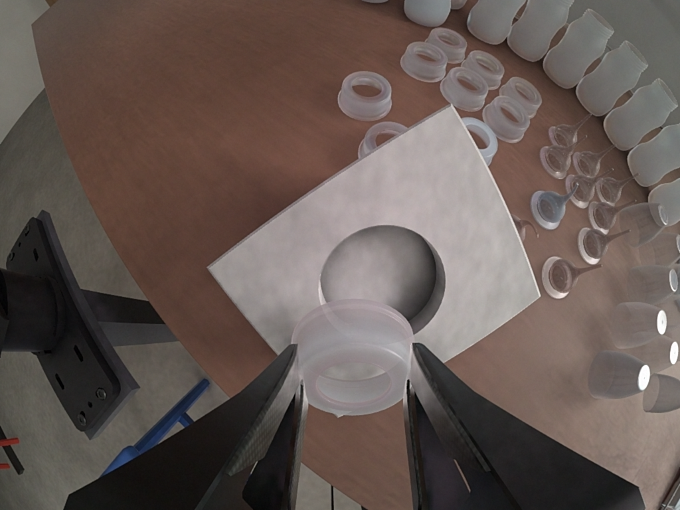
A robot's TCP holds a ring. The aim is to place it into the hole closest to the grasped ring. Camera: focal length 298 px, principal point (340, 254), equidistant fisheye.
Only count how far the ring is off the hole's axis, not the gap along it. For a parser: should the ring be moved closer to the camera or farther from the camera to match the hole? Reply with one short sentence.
It should be moved closer to the camera.
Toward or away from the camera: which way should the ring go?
Toward the camera
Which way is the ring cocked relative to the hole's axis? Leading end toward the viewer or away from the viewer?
Toward
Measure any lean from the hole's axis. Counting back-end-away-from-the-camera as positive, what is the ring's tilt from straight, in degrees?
12 degrees
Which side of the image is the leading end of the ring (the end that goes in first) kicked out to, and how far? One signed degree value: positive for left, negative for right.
-4°
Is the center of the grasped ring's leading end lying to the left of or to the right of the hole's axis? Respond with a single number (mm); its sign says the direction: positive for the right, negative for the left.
-15
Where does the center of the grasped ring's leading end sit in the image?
(352, 346)
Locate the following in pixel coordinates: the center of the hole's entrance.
(383, 289)
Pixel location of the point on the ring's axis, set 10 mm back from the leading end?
(353, 367)
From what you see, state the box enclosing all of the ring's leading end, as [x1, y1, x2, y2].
[291, 298, 413, 382]
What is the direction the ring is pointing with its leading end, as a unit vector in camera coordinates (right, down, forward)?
[0.01, -0.48, 0.88]
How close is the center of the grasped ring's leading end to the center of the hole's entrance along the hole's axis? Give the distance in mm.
6 mm
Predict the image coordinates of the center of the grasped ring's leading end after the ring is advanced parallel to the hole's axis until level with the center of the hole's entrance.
(352, 338)
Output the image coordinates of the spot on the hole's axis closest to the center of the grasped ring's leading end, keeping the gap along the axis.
(386, 296)
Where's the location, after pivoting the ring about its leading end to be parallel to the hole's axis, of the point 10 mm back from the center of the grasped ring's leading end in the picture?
(354, 362)
